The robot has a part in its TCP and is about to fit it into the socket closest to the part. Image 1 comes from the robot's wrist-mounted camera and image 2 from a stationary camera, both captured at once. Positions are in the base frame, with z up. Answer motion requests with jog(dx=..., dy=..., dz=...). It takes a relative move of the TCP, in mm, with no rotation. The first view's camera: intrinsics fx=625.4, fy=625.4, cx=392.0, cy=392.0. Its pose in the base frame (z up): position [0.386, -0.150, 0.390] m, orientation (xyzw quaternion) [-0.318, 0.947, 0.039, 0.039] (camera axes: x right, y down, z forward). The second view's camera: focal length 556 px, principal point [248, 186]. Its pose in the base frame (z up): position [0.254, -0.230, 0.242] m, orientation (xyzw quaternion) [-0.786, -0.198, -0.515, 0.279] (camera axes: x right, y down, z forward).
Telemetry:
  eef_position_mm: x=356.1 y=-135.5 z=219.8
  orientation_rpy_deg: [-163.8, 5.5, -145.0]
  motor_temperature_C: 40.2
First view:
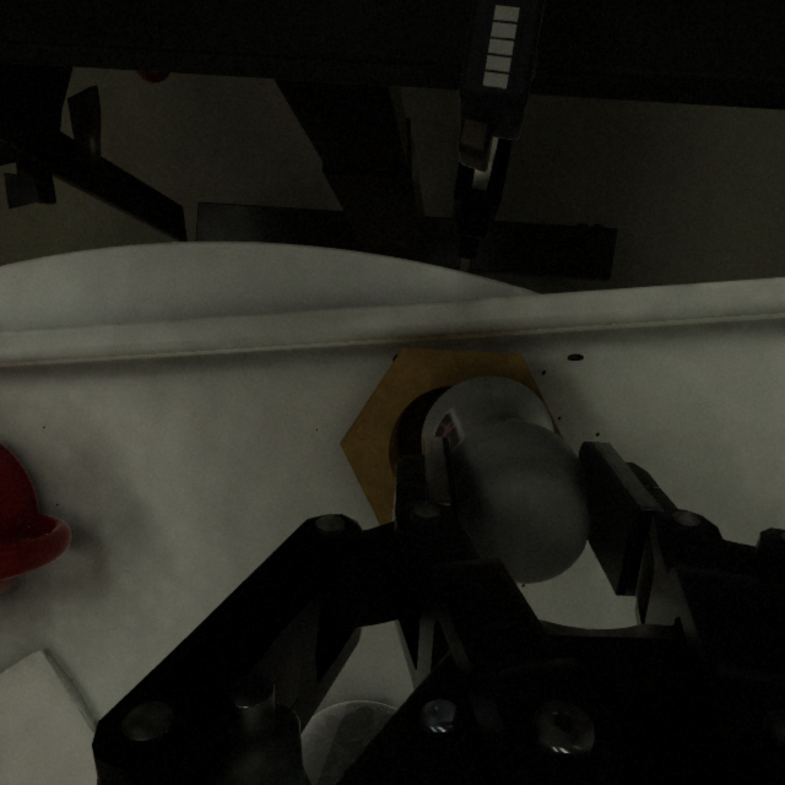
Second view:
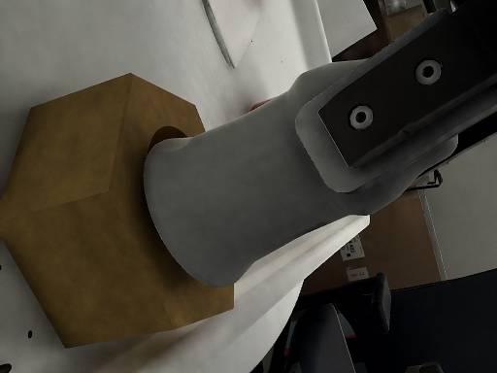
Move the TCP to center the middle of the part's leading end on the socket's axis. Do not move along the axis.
jog(dx=5.3, dy=10.7, dz=0.0)

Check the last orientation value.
[-163.8, 5.5, -145.0]
